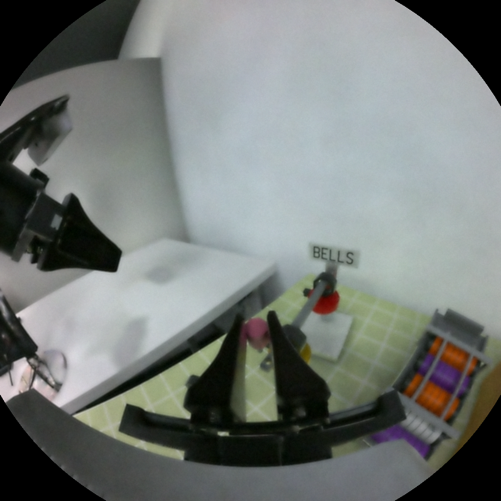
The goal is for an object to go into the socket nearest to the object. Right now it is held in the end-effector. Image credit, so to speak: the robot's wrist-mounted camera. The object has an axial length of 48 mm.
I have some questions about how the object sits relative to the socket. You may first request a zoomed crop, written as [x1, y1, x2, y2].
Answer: [230, 280, 330, 380]
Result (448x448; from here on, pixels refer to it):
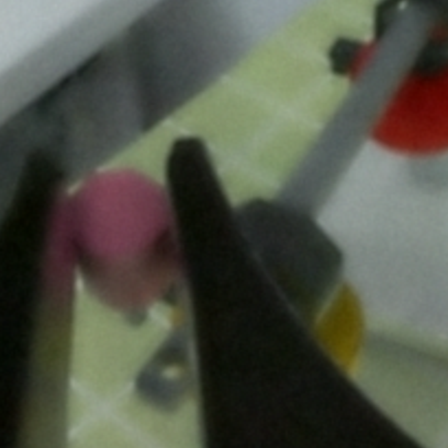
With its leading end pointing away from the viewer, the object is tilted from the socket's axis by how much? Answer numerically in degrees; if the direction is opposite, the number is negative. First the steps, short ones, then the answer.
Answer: If it were straight, the object would be seen about 36° from end-on
It's seen about 21° from end-on
Its rear end leans 36 - 21 = 15° toward the viewer, so its leading end points away from the viewer
=> 15
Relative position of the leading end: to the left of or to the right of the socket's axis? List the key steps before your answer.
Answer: Leading end at [136, 323], socket at [172, 362]
Gap along the axis ≈ 2.7 mm
Pushed straight in, it lands at [138, 331]
Its miss has a component of 29.4 px to the left
Scale that way ≈ 5.24 px/mm
Offset = 29.4 / 5.24 = 5.6 mm
=> left
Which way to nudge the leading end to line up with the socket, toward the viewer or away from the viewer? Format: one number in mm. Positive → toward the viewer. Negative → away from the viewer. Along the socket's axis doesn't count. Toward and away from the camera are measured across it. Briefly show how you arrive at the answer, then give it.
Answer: Leading end at [136, 323], socket at [172, 362]
Gap along the axis ≈ 2.7 mm
Pushed straight in, it lands at [138, 331]
Its miss has a component of 36.5 px away from the viewer
Scale that way ≈ 4.1 px/mm
Offset = 36.5 / 4.1 = 8.9 mm
=> 8.9
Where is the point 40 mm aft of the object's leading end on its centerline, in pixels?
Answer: [121, 234]
